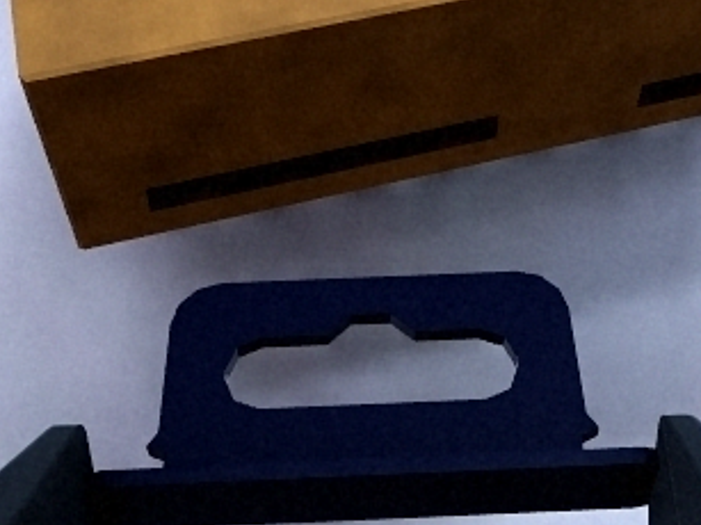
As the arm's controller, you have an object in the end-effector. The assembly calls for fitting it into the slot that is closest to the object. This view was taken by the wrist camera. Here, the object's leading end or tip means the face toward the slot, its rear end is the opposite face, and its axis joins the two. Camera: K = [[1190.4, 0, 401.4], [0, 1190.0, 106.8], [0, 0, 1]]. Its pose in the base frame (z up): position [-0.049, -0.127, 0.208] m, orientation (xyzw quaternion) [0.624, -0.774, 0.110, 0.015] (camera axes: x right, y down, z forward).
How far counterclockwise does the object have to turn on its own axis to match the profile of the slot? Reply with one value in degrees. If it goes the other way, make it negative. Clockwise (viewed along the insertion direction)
-1
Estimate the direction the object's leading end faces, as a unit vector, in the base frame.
[0.78, -0.23, -0.57]
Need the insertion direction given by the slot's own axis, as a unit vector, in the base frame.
[0.86, 0.00, -0.51]
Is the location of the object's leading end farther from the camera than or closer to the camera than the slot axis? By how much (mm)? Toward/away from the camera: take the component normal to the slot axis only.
8 mm closer
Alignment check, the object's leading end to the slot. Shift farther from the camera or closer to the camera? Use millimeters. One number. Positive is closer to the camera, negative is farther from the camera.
-8
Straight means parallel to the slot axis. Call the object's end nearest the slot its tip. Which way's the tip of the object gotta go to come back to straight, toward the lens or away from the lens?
Toward
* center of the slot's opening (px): (327, 162)
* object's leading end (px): (369, 282)
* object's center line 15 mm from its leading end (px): (372, 408)
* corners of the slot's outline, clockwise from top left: (144, 189), (499, 115), (495, 138), (150, 211)
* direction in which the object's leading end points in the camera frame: [-0.04, -0.72, 0.69]
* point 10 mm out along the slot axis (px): (347, 229)
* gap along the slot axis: 22 mm
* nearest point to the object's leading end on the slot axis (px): (373, 315)
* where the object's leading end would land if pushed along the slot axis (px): (321, 125)
